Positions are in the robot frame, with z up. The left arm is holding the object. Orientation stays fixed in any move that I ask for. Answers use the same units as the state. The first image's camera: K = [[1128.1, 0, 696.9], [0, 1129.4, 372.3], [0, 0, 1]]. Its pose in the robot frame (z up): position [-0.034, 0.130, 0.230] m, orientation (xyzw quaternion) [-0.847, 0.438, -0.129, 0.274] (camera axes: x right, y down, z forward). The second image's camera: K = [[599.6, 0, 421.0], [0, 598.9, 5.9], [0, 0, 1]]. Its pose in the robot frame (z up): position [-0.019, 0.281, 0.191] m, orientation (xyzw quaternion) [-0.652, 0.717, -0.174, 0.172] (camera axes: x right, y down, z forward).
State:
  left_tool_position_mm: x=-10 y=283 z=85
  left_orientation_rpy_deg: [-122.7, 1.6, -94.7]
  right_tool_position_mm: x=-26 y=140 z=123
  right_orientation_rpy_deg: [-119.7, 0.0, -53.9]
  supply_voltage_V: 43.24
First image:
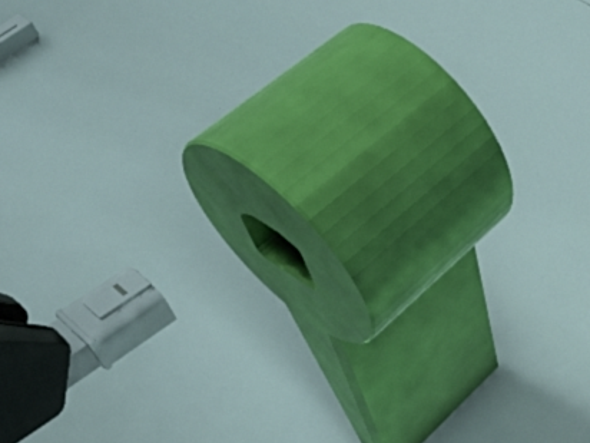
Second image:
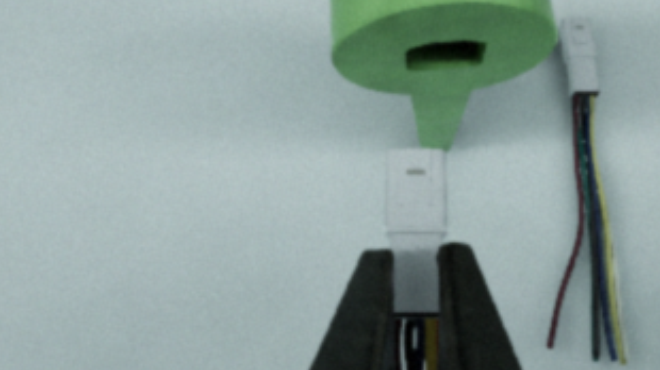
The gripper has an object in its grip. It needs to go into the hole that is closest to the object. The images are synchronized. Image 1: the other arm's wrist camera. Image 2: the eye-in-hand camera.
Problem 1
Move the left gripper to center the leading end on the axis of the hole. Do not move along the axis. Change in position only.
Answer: x=0 y=-8 z=-3
